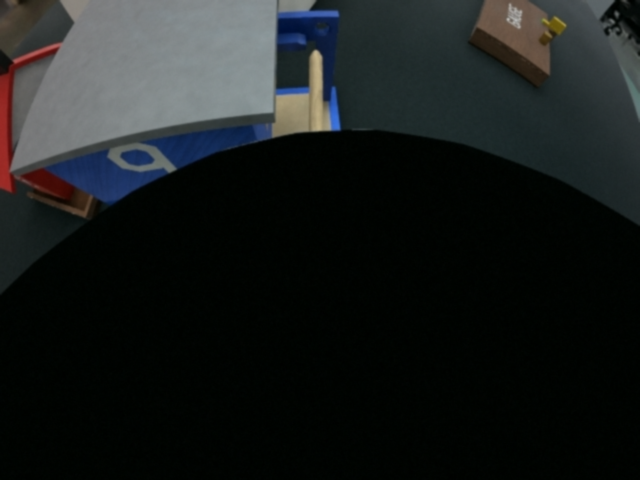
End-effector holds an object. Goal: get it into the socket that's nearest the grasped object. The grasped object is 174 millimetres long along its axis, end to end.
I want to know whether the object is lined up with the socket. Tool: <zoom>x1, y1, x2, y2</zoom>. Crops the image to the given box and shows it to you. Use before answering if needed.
<zoom>250, 10, 350, 110</zoom>
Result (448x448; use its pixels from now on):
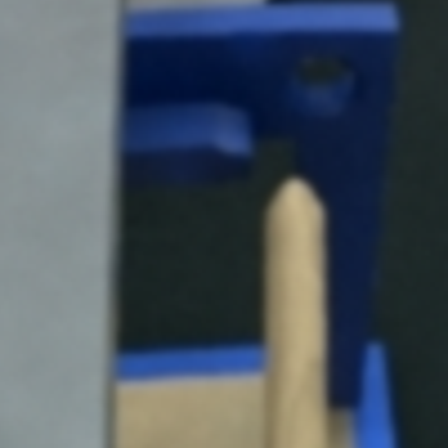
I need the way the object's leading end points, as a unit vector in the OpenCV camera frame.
[0.00, -1.00, 0.00]
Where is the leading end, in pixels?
(295, 186)
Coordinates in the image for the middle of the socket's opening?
(323, 86)
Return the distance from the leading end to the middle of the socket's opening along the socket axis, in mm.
22 mm
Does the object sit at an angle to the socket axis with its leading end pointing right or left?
right
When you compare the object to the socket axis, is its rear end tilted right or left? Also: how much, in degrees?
left, 4°
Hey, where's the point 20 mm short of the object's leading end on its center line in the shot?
(294, 297)
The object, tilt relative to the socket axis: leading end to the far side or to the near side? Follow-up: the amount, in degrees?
near side, 10°
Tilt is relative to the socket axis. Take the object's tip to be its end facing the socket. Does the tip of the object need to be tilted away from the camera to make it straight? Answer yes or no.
yes
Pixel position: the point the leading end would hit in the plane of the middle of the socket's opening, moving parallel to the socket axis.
(287, 96)
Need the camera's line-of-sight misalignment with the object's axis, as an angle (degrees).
53°
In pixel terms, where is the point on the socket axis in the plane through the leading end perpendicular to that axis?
(333, 175)
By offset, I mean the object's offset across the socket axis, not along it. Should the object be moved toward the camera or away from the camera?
toward the camera
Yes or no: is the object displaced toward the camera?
No
